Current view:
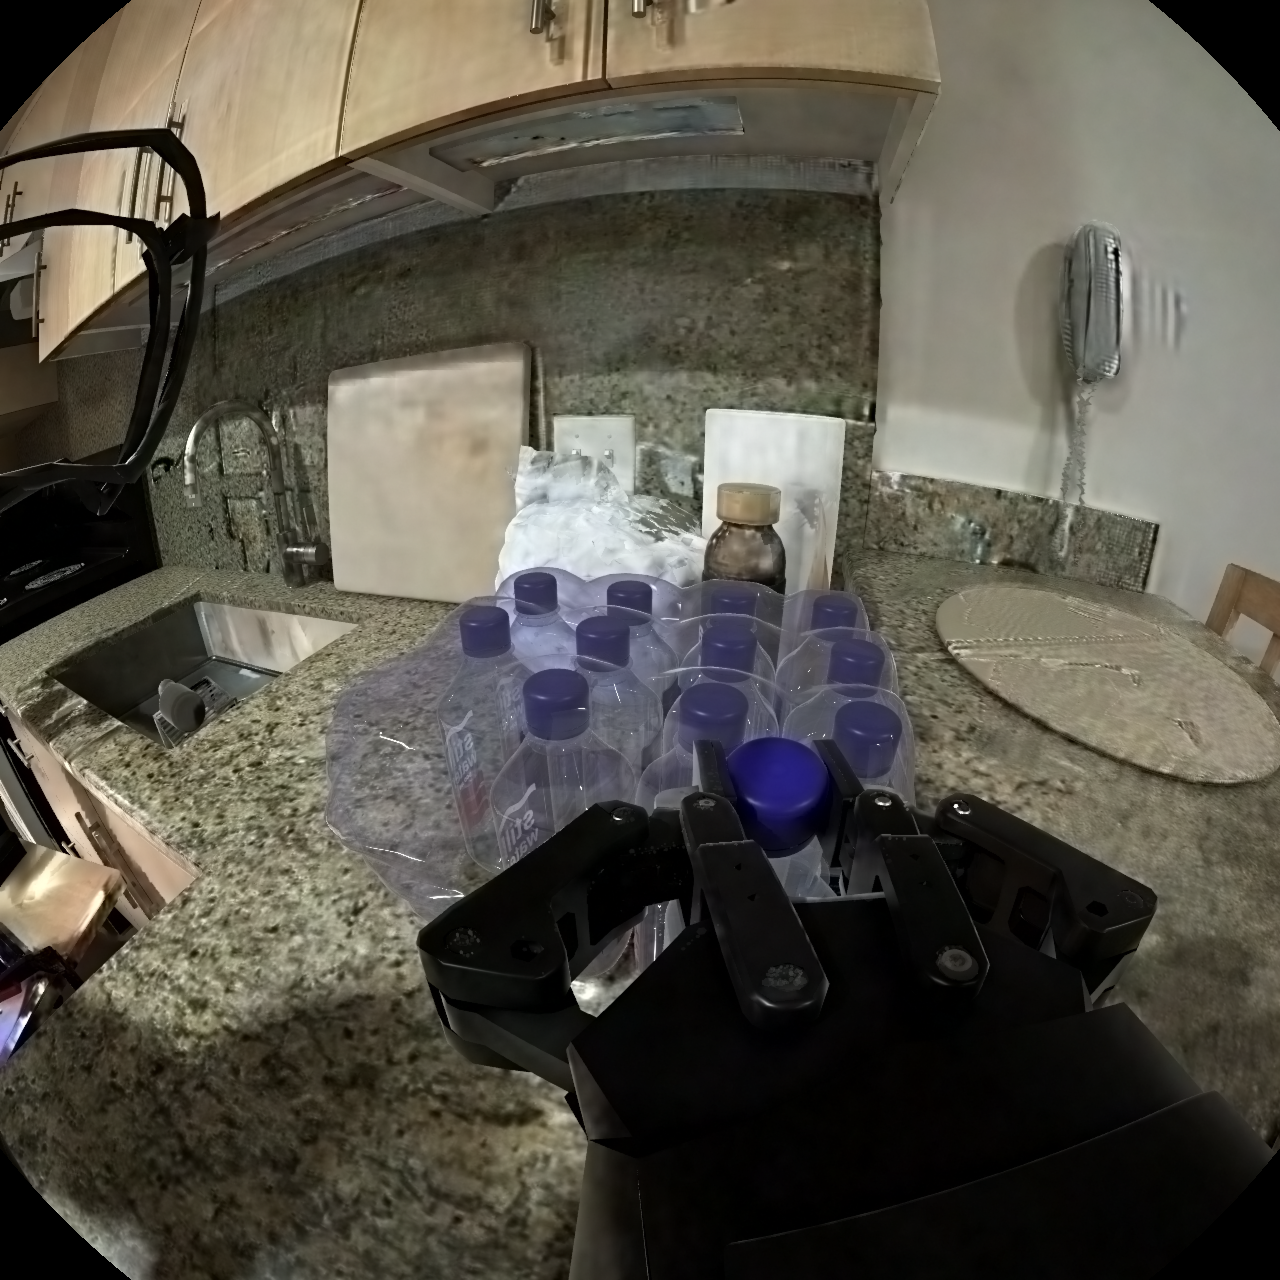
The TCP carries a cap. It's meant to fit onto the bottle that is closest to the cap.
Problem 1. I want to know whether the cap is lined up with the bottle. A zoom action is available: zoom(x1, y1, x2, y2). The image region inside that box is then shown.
zoom(610, 680, 860, 930)
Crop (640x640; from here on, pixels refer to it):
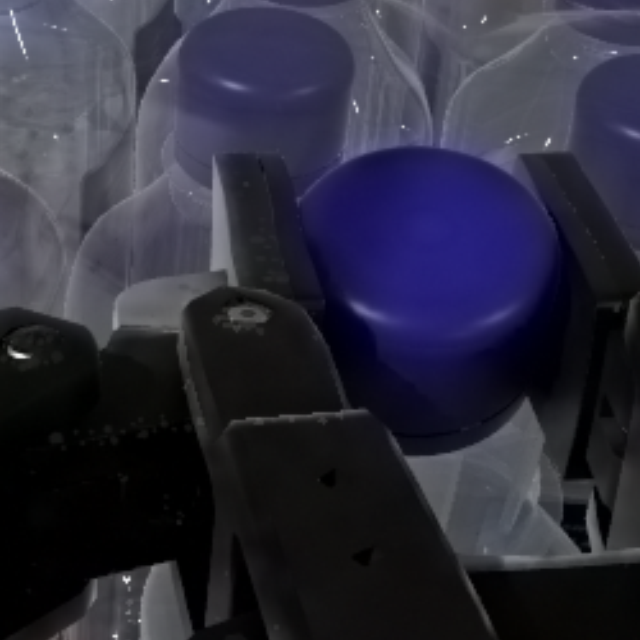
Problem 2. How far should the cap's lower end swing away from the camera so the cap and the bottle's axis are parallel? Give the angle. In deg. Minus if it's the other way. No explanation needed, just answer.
-9
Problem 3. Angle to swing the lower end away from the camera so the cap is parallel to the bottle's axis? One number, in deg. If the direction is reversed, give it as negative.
-9
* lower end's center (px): (406, 352)
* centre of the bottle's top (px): (458, 381)
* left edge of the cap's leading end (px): (279, 328)
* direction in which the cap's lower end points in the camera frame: [0.05, 0.84, 0.55]
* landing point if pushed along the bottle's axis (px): (400, 382)
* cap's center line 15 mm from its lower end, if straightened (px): (425, 248)
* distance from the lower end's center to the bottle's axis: 6.9 mm
